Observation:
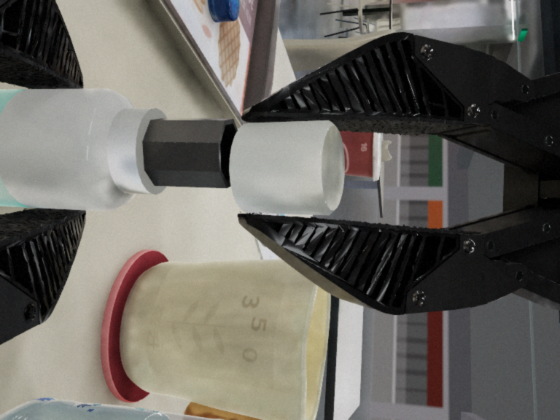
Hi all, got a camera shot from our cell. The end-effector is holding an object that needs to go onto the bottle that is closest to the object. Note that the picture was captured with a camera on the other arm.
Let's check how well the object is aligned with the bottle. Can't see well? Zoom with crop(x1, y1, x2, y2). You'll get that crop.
crop(190, 90, 390, 290)
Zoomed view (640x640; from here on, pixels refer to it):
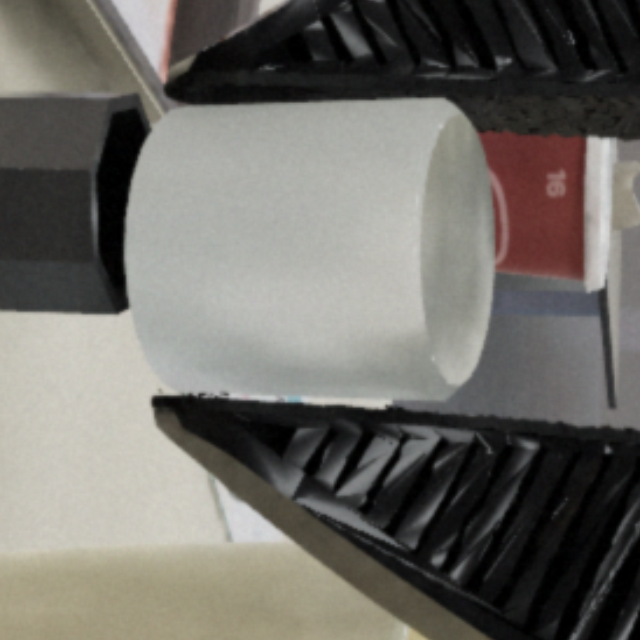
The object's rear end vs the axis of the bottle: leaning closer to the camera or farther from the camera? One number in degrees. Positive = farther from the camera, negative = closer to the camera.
-8
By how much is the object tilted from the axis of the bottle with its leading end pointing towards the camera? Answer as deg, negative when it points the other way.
-8
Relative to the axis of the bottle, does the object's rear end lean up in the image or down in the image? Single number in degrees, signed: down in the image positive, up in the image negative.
-1
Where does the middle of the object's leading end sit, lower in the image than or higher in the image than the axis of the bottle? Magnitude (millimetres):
4.4 mm lower
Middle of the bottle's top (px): [127, 203]
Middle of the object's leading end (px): [189, 250]
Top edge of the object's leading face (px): [188, 106]
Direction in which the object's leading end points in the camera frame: [-0.93, -0.03, 0.37]
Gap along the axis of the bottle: 6.2 mm
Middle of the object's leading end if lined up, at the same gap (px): [191, 204]
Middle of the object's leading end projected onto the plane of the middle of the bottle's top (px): [126, 249]
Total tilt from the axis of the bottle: 8°
